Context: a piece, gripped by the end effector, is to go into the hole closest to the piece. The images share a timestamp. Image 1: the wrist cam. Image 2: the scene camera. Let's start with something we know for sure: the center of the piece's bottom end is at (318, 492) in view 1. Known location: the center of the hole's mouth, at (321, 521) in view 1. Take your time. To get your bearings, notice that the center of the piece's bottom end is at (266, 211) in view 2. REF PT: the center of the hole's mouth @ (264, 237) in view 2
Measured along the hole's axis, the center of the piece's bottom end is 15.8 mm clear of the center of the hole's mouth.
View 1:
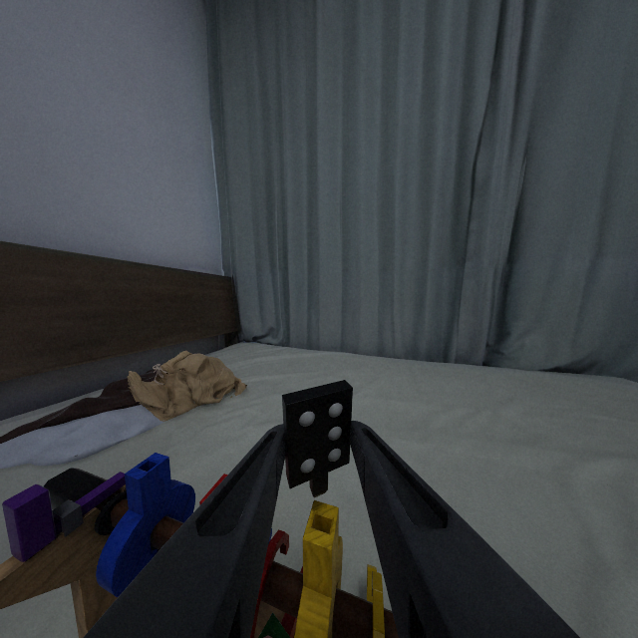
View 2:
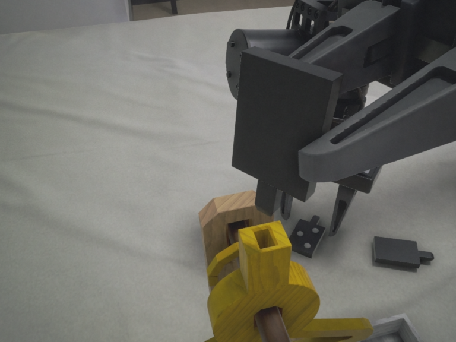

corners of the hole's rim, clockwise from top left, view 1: (314, 511), (333, 517), (330, 533), (310, 526)
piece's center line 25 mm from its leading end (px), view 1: (318, 451)
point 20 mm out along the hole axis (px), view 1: (321, 485)
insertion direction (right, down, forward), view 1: [0.00, 1.00, 0.10]
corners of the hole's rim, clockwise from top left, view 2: (252, 229), (268, 226), (276, 244), (259, 248)
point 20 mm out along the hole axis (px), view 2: (264, 200)
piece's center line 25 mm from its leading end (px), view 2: (275, 155)
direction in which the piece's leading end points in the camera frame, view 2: [-0.07, 0.81, 0.58]
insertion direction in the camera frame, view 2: [0.05, 0.77, 0.64]
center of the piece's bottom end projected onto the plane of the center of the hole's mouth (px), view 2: (265, 239)
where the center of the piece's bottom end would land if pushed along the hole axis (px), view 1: (318, 520)
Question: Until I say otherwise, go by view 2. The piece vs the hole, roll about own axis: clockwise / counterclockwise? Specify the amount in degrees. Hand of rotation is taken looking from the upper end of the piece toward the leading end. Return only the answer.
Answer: 38° counterclockwise
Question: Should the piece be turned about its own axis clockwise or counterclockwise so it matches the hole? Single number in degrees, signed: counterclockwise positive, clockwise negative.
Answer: -38
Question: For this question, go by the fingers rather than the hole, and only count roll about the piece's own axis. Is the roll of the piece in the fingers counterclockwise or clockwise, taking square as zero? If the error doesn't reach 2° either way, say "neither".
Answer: counterclockwise
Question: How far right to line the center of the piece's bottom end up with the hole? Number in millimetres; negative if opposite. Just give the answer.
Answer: -1
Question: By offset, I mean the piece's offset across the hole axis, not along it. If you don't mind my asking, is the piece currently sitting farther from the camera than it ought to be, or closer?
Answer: closer
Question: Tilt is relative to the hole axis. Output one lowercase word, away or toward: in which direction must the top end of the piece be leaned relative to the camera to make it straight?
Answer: toward
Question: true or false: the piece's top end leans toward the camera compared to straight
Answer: false
